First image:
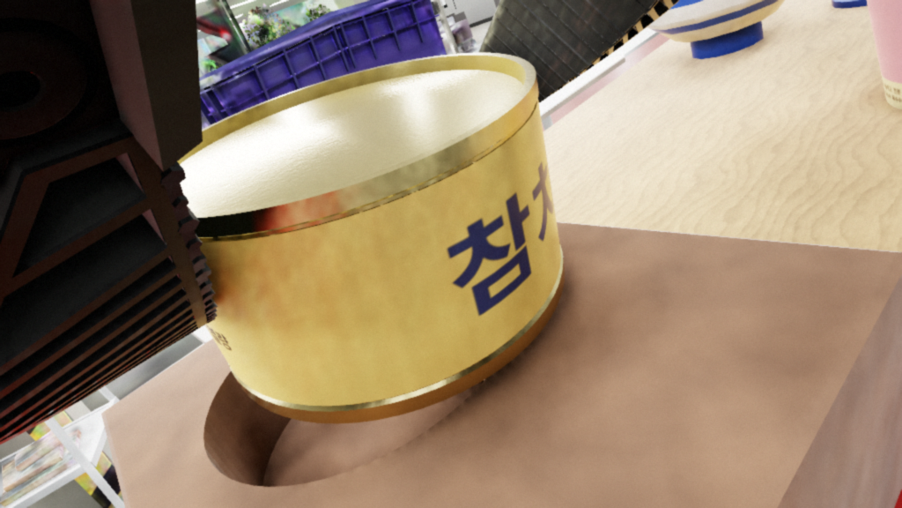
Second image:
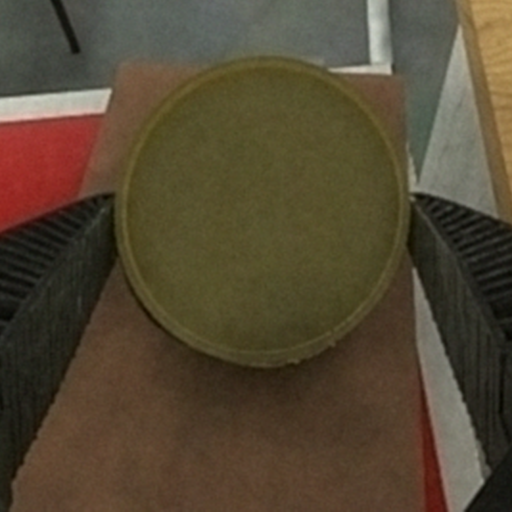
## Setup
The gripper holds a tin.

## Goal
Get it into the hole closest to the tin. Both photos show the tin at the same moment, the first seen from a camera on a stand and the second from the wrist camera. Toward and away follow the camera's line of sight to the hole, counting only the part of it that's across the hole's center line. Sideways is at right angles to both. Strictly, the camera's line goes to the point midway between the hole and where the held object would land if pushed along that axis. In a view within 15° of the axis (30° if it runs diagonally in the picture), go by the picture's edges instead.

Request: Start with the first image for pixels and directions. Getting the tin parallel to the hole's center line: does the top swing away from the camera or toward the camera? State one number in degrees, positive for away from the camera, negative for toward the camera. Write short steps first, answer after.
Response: If it were straight, the tin would be seen about 65° from end-on
It's seen about 58° from end-on
Its top leans 65 - 58 = 7° toward the camera, so its lower end points away from the camera
Answer: +7
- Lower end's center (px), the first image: (396, 288)
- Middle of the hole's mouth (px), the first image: (363, 339)
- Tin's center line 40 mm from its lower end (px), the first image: (334, 115)
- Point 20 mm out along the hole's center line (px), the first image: (322, 266)
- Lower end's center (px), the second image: (268, 222)
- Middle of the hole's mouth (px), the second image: (237, 216)
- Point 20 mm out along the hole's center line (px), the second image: (230, 190)
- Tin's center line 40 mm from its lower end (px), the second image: (262, 189)
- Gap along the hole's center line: 7.6 mm
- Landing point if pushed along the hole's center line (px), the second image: (270, 232)
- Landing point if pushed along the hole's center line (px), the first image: (409, 314)
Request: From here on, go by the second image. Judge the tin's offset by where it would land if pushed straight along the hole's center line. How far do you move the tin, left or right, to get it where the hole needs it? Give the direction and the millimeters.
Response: 9.1 mm left
